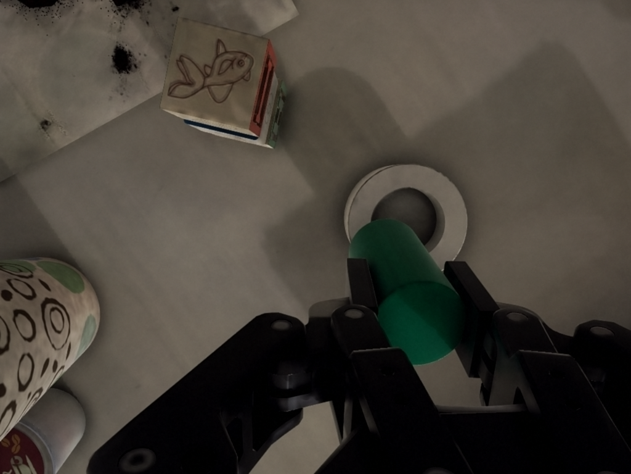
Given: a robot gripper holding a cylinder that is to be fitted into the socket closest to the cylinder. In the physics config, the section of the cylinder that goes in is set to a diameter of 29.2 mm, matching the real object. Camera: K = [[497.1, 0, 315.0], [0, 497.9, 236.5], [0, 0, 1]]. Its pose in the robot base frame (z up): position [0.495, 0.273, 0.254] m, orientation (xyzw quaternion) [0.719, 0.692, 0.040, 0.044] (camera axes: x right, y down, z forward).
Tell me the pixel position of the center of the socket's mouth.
(407, 223)

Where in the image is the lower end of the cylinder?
(383, 251)

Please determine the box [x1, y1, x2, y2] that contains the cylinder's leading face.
[348, 218, 418, 282]

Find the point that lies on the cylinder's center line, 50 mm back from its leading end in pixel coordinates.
(409, 310)

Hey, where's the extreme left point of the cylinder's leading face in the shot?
(348, 251)

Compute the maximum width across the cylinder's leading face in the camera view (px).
71 px

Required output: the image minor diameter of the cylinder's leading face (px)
63 px

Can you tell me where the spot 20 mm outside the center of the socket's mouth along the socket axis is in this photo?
(416, 228)

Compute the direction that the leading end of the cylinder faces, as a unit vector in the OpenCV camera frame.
[-0.03, -0.35, 0.94]

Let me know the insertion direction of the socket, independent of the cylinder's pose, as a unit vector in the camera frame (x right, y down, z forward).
[0.00, -0.12, 0.99]

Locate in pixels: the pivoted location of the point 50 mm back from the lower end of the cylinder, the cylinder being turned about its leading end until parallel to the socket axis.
(405, 275)

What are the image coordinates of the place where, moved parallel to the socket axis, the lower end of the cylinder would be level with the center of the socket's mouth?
(377, 244)

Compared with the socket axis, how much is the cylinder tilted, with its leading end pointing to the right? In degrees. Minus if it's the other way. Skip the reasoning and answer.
-2

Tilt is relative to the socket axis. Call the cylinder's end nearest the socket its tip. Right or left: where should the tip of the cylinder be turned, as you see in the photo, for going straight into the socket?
right

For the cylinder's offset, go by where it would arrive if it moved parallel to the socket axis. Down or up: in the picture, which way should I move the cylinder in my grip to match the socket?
up

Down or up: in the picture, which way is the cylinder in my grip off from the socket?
down

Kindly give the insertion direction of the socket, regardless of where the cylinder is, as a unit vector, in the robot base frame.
[0.00, 0.00, -1.00]

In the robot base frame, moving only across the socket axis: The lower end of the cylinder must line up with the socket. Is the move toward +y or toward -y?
+y

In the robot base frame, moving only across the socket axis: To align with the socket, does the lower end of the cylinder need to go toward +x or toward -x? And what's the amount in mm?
-x, 9 mm

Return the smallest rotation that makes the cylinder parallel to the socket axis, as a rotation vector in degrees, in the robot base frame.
[1, -13, 0]

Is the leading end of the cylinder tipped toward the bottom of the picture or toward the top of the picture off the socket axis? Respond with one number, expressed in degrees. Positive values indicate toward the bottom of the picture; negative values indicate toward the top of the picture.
-13

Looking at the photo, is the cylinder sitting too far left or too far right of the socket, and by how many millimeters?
Too far left, 13 mm

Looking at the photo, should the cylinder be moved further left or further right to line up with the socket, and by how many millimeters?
Further right, 13 mm
